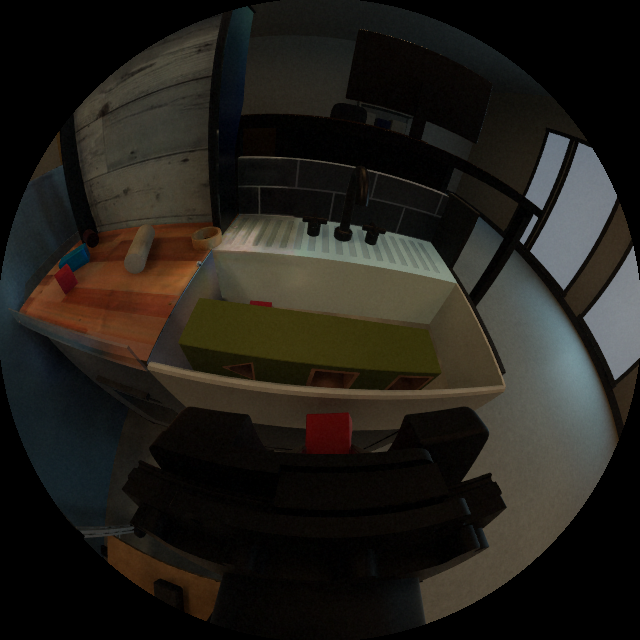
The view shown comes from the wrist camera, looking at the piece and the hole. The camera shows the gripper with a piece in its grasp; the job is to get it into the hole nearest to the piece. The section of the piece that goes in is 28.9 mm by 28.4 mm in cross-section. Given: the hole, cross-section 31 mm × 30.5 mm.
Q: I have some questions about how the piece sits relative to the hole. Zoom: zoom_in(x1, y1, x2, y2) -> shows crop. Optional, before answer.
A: zoom_in(260, 340, 420, 500)
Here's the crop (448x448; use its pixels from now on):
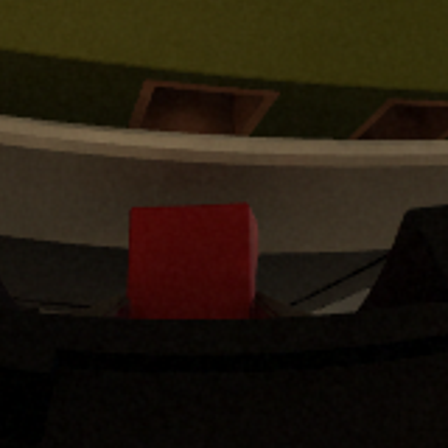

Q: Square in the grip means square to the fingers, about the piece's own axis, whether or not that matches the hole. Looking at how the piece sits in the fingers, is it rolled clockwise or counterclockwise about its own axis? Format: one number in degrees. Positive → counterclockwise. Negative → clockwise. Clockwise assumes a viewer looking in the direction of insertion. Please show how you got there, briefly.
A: Across its leading end, its midline runs from (143, 216) to (253, 212)
Square in the fingers, that would run from (141, 215) to (253, 214)
So it's rolled about 10° counterclockwise
Answer: 10

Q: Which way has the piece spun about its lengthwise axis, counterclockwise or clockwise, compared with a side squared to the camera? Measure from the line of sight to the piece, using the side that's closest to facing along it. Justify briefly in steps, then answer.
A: Across its leading end, its midline runs from (143, 216) to (253, 212)
Square to the camera, that would run from (141, 215) to (253, 214)
So it's rolled about 9° counterclockwise
Answer: Counterclockwise

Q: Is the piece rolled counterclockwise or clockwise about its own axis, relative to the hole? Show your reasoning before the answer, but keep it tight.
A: Across its leading end, its midline runs from (143, 216) to (253, 212)
Matched to the hole, that would run from (142, 212) to (251, 217)
So it's rolled about 23° counterclockwise
Answer: Counterclockwise

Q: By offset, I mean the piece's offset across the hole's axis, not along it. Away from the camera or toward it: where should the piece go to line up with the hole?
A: Away from it

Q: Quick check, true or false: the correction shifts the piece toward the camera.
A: False

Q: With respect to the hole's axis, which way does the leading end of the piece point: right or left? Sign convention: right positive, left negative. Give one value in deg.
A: 0
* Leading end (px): (197, 215)
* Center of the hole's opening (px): (198, 115)
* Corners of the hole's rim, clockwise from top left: (154, 86), (266, 96), (235, 139), (138, 131)
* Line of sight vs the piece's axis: 78°
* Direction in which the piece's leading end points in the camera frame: [0.02, -0.80, 0.60]
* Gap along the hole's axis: 32.5 mm
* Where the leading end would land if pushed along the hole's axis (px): (197, 105)
